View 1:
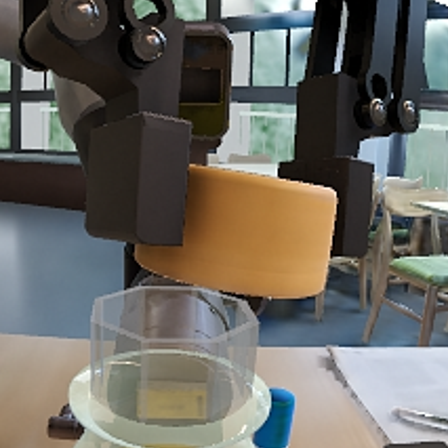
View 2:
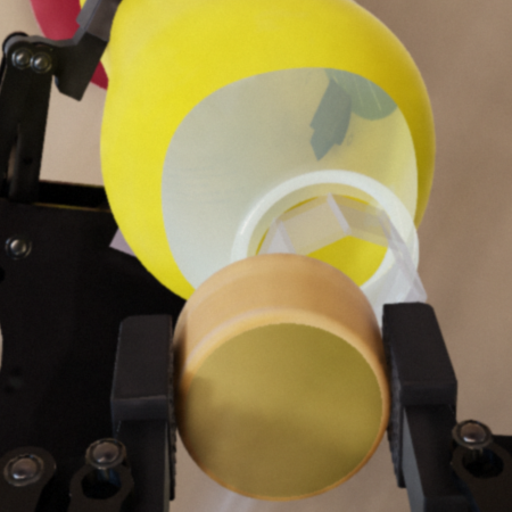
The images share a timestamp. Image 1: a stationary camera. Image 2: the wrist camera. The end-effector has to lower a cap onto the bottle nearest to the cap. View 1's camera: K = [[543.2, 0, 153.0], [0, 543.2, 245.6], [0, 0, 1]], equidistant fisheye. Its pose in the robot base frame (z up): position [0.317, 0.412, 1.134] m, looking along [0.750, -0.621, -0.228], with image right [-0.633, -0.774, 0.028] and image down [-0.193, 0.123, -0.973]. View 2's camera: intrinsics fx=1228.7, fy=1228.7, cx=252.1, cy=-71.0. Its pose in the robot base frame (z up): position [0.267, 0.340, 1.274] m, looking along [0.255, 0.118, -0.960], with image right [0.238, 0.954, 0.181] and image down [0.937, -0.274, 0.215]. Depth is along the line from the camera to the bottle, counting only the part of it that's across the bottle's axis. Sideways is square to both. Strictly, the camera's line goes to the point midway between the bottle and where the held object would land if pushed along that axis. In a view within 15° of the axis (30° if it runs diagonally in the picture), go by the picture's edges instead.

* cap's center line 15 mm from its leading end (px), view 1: (243, 181)

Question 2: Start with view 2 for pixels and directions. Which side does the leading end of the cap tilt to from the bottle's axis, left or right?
right

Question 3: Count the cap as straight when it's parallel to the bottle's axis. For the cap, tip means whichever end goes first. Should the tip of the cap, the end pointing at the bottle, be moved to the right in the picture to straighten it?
No
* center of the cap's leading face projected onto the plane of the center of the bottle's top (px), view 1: (227, 294)
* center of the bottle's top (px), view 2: (347, 303)
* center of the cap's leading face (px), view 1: (228, 272)
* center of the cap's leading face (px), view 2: (276, 345)
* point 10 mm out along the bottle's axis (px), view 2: (364, 338)
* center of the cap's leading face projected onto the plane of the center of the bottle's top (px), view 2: (271, 332)
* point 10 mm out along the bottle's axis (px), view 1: (175, 245)
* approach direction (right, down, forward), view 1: [-0.03, 0.97, 0.23]
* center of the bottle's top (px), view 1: (173, 310)
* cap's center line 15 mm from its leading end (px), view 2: (283, 406)
